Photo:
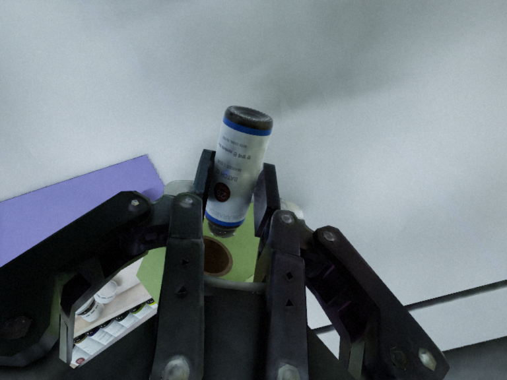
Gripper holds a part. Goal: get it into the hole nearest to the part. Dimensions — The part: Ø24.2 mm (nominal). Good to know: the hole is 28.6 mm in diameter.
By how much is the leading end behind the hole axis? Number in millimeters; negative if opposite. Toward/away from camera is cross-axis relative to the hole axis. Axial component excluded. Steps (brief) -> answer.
Leading end at (221, 227), hole at (208, 254)
Gap along the axis ≈ 23.9 mm
Pushed straight in, it lands at (206, 254)
Its miss has a component of 0.9 px toward the viewer
Scale that way ≈ 1.1 px/mm
Offset = 0.9 / 1.1 = 0.8 mm
Answer: -0.8
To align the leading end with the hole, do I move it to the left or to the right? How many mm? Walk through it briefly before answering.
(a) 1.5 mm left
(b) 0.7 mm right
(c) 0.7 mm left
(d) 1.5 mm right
Leading end at (221, 227), hole at (208, 254)
Gap along the axis ≈ 23.9 mm
Pushed straight in, it lands at (206, 254)
Its miss has a component of 2.4 px to the left
Scale that way ≈ 1.56 px/mm
Offset = 2.4 / 1.56 = 1.5 mm
Answer: d
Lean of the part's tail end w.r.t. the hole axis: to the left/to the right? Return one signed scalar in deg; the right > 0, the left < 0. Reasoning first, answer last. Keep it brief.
Leading end at (221, 227)
50 mm back along its center line: (240, 152)
If it were straight, that would be at (261, 158)
The difference has a component of 21.1 px to the left
At about 1.96 px/mm, that's 21.1 / 1.96 = 10.8 mm
Its tail end leans asin(10.8 / 50) = 12° that way, so its leading end points to the right
Answer: -12
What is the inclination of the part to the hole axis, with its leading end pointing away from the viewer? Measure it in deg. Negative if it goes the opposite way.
4
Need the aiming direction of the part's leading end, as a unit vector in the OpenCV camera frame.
[-0.25, 0.84, 0.48]
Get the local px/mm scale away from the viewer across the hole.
1.1
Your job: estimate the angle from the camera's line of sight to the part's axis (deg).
51
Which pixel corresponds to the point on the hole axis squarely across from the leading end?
(224, 228)
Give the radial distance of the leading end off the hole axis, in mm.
1.7
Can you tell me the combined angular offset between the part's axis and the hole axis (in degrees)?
13
